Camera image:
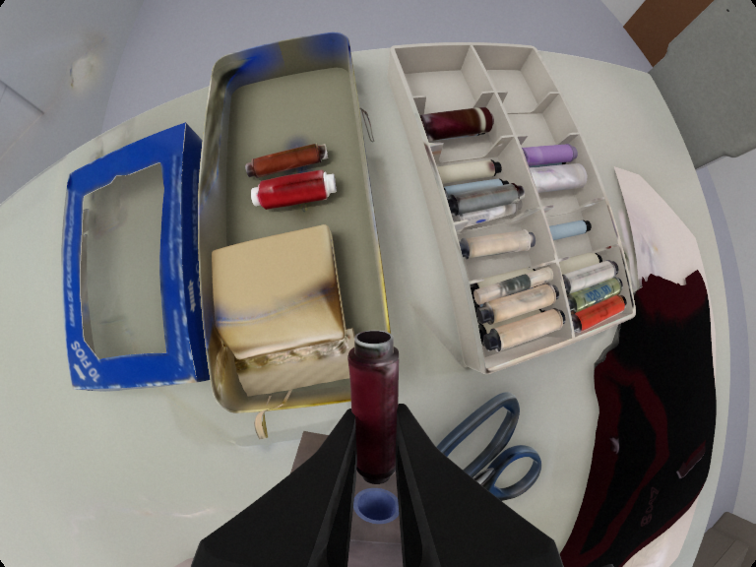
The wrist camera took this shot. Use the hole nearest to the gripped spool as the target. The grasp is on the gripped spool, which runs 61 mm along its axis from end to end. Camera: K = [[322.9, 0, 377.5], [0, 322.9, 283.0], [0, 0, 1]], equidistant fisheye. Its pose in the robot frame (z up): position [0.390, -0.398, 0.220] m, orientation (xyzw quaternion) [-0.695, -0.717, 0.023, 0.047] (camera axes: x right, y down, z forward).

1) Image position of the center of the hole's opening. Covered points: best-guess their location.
(377, 505)
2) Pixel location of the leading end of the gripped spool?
(376, 474)
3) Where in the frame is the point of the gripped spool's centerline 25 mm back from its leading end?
(375, 427)
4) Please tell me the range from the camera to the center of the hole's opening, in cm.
15.5 cm
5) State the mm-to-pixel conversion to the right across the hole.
2.2
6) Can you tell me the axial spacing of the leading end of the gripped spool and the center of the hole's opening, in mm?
23.8
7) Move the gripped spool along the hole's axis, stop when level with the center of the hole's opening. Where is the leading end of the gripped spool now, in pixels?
(368, 507)
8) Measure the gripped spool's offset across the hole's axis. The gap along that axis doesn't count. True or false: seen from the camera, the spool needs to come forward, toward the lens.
False
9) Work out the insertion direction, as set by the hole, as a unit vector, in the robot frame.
[0.94, -0.10, -0.34]
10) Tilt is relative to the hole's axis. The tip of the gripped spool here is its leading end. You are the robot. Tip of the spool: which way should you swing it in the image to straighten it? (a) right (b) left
b
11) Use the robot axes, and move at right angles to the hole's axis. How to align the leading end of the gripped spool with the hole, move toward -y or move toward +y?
+y
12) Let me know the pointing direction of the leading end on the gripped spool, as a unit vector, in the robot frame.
[0.94, 0.05, -0.33]
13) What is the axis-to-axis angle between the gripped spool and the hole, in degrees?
9
